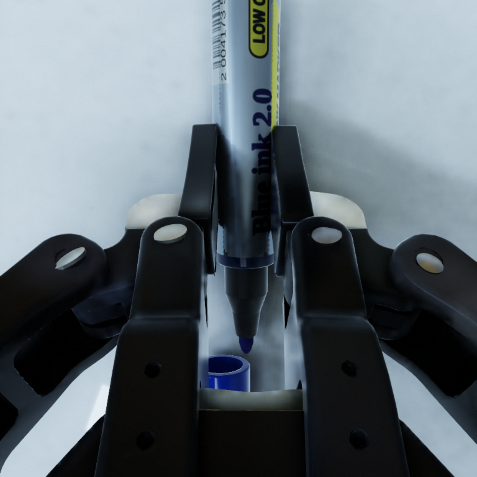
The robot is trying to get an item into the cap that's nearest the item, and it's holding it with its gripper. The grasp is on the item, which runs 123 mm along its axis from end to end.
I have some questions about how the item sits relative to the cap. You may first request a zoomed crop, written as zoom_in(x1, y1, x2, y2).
zoom_in(120, 250, 280, 410)
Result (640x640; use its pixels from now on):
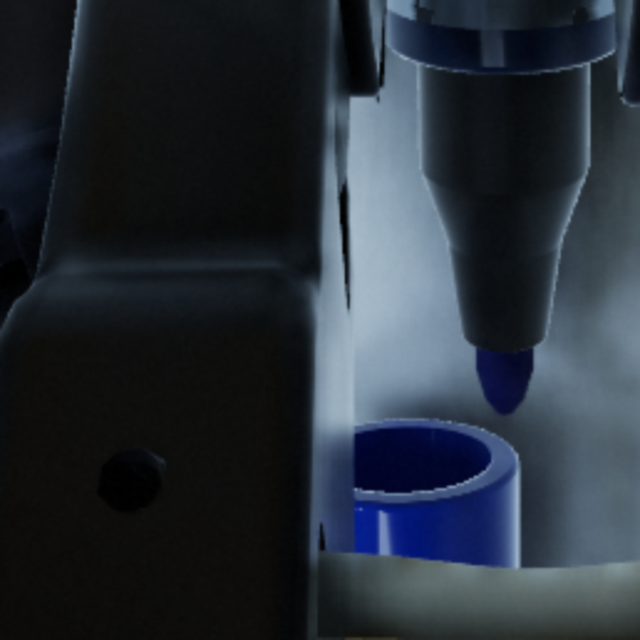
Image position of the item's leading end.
(504, 413)
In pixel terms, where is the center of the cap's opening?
(404, 458)
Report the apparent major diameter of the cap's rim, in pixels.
176 px
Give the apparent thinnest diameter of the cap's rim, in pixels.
66 px
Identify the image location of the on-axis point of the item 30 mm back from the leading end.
(503, 50)
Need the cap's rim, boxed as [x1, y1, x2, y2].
[315, 427, 491, 493]
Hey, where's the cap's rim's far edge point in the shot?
(406, 427)
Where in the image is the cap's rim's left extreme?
(316, 460)
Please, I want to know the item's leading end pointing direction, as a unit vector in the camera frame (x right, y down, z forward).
[0.01, 0.97, 0.23]
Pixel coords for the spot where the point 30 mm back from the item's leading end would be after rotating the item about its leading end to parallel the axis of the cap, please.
(500, 36)
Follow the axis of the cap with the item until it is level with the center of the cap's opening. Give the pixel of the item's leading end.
(505, 442)
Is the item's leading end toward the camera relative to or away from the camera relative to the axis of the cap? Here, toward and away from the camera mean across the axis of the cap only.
away
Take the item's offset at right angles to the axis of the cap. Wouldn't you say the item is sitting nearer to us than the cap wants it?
No
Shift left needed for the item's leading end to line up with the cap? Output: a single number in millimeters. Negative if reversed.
7.9
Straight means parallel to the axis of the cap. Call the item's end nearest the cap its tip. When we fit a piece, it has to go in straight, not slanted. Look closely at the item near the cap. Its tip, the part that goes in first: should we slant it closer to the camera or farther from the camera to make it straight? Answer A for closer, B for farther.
A
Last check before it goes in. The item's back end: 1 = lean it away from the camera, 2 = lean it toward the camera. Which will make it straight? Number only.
1
